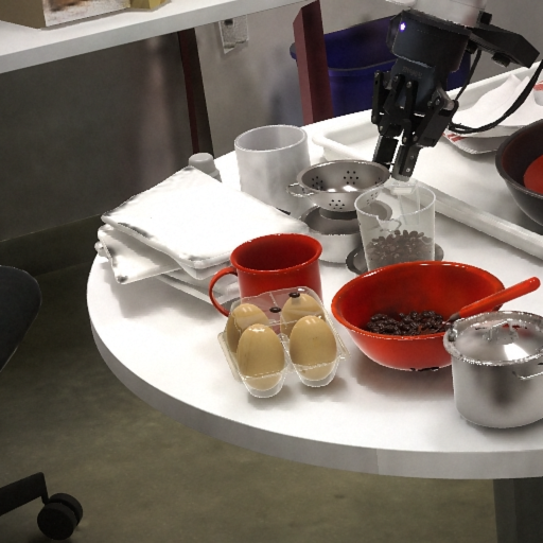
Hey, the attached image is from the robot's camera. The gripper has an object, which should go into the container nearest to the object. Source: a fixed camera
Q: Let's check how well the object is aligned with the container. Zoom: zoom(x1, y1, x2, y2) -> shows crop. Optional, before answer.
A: zoom(250, 140, 420, 310)
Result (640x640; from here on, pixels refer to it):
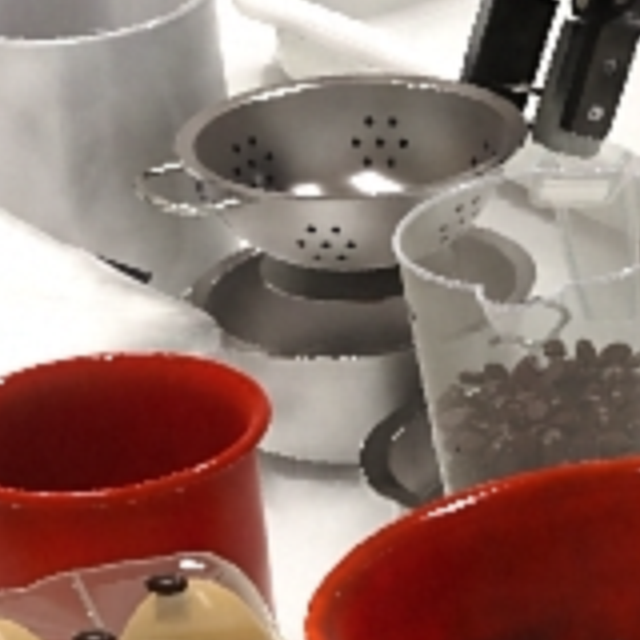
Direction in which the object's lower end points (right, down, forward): [0.07, 0.91, 0.40]

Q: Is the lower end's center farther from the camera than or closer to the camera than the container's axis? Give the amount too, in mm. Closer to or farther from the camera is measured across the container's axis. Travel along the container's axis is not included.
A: Hard to tell from this view: somewhere between 9 mm closer and 3 mm farther. A closer look or another angle would help.
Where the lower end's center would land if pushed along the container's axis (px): [359, 285]
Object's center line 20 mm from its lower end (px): [354, 202]
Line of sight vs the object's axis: 68°
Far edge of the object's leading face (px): [354, 231]
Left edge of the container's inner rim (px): [203, 303]

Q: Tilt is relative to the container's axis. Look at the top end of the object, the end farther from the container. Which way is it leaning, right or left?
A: Right
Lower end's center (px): [358, 267]
